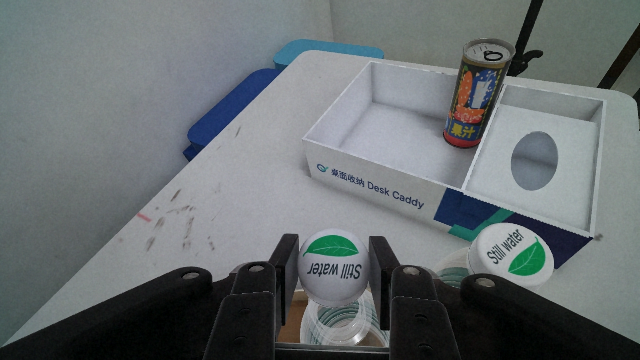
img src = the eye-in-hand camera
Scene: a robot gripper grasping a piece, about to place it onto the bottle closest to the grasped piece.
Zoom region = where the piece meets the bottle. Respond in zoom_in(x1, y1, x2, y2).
zoom_in(260, 190, 430, 360)
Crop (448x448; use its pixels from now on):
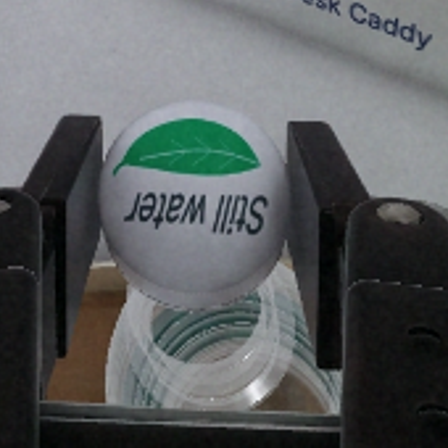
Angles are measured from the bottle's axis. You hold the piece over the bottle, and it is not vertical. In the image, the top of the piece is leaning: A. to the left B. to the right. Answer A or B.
B
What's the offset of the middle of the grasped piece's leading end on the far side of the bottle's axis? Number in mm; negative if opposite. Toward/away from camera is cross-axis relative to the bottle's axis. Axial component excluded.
12.2
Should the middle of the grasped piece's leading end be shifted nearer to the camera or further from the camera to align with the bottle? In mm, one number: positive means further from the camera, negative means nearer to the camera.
-12.2
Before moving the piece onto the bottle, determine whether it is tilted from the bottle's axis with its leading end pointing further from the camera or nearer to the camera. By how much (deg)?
9 deg further
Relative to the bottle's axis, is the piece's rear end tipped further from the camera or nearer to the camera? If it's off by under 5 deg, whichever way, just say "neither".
nearer
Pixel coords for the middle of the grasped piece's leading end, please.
[194, 213]
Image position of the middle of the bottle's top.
[198, 294]
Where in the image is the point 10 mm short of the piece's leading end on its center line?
[194, 197]
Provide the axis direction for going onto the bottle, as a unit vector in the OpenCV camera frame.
[0.15, 0.63, 0.77]
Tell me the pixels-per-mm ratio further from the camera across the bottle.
6.0
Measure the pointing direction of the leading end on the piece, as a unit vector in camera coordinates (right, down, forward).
[0.05, 0.52, 0.85]
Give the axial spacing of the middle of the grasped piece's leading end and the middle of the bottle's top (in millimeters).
4.1
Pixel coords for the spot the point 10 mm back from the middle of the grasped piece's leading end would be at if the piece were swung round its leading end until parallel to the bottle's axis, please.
[188, 190]
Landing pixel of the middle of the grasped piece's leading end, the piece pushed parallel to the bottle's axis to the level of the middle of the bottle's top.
[197, 221]
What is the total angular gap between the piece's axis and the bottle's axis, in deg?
10
